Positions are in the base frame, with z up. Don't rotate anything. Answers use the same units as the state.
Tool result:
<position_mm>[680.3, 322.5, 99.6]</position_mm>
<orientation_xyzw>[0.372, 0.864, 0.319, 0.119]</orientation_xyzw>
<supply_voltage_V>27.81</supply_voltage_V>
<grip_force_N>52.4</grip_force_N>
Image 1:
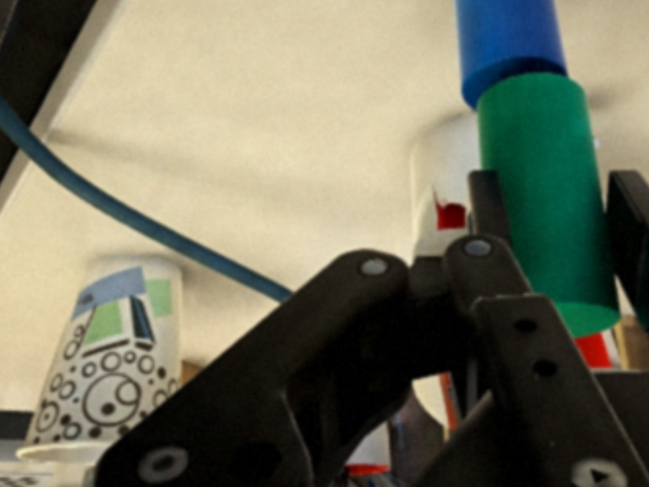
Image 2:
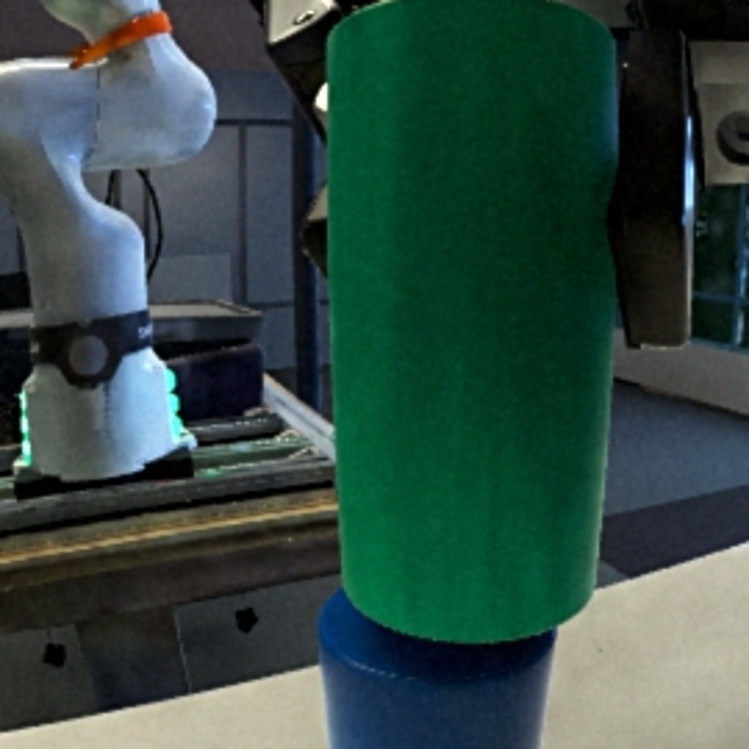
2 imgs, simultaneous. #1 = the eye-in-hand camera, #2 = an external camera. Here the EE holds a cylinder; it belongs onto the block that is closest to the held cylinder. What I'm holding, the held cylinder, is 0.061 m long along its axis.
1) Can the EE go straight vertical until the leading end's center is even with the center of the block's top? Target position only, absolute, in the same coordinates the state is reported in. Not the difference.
[680.3, 322.5, 94.3]
